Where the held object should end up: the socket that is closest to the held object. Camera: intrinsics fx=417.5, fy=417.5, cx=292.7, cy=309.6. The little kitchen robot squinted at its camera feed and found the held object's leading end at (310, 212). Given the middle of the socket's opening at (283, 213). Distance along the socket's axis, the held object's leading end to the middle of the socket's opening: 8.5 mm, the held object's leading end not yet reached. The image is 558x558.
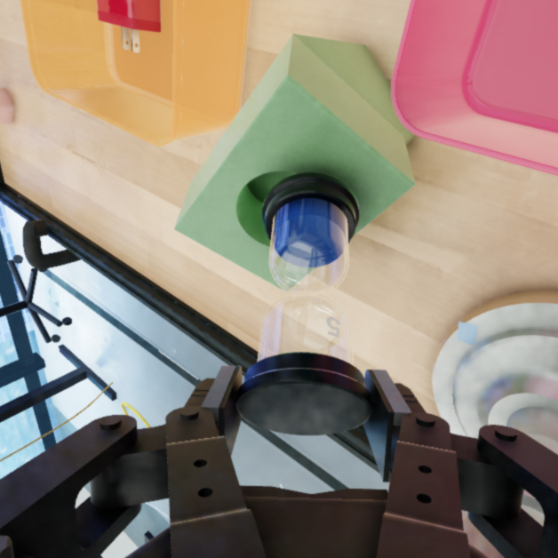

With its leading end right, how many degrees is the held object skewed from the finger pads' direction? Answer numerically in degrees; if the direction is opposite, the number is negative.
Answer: 2
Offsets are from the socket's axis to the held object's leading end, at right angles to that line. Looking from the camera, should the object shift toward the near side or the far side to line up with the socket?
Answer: Far side
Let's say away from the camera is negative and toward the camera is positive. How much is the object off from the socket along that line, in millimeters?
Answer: +8 mm
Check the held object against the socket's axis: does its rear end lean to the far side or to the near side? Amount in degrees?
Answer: far side, 4°
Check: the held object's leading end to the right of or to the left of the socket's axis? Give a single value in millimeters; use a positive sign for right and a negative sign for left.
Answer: 13
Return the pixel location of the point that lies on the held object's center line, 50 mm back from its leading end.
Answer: (307, 293)
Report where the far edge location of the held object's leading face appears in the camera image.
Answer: (307, 246)
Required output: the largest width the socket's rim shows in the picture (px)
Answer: 95 px
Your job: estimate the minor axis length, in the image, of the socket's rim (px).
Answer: 77 px
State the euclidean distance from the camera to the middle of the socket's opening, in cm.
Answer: 21.8 cm
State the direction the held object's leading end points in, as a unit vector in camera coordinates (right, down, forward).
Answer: [0.05, -0.81, 0.59]
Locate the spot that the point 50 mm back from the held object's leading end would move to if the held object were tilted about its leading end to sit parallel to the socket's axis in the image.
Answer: (308, 288)
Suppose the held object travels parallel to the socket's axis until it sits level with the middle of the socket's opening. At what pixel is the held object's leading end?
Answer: (310, 201)
